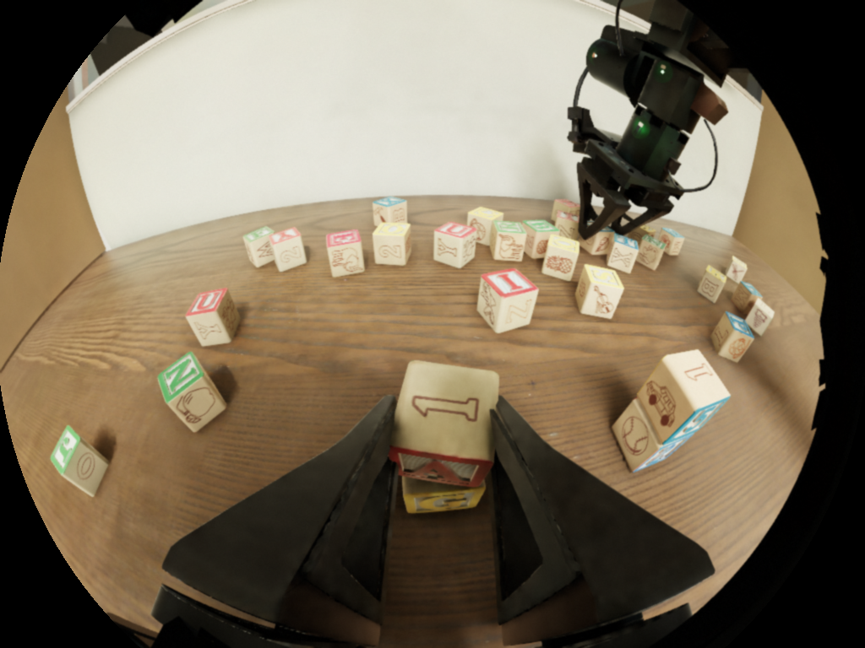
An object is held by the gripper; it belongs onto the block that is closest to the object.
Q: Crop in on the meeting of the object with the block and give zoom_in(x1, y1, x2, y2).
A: zoom_in(360, 350, 530, 520)
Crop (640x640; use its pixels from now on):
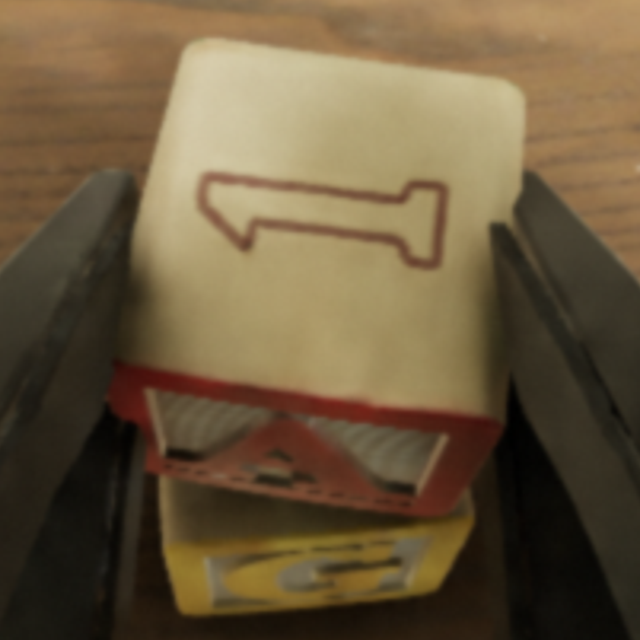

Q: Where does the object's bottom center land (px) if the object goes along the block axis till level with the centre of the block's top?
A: [311, 372]

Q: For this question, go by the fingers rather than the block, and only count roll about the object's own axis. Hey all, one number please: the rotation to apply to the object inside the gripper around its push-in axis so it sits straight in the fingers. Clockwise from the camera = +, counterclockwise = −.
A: -9°

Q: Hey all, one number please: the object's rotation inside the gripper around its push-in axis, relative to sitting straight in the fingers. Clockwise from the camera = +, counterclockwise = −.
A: 9°

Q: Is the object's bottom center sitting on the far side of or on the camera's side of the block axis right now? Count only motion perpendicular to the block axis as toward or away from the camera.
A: Far side

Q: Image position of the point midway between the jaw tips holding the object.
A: [313, 224]

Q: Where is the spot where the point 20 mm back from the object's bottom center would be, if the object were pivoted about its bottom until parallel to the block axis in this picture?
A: [323, 251]

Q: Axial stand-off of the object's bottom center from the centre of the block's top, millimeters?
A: 4.0 mm

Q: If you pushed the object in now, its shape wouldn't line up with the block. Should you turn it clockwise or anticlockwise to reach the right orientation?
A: Turn it anticlockwise.

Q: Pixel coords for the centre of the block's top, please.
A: [305, 395]

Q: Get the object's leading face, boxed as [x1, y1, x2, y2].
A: [135, 203, 470, 520]

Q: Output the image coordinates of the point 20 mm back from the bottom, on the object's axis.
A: [324, 269]

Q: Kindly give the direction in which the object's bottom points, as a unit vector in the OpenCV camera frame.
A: [-0.02, 0.70, 0.71]

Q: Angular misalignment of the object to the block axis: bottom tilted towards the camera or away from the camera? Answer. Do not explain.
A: Away

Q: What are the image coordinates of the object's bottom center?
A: [313, 355]

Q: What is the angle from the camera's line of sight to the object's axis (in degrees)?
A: 22

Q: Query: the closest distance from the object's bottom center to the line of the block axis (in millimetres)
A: 2.7
